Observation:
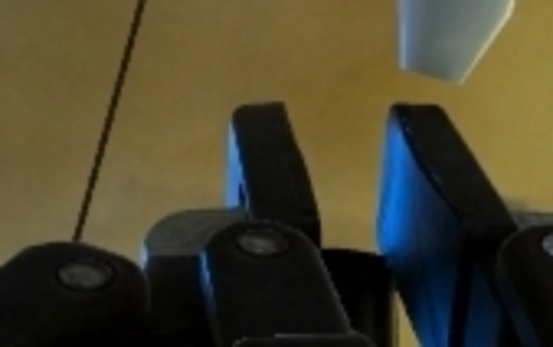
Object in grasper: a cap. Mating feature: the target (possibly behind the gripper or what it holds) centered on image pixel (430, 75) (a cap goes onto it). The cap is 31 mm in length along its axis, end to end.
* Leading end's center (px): (335, 259)
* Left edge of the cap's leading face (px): (276, 254)
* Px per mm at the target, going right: 8.0
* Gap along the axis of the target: 26.4 mm
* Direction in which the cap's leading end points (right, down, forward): [0.02, -1.00, -0.09]
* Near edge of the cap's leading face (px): (330, 272)
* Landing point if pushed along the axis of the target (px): (394, 66)

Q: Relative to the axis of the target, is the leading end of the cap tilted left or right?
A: Left
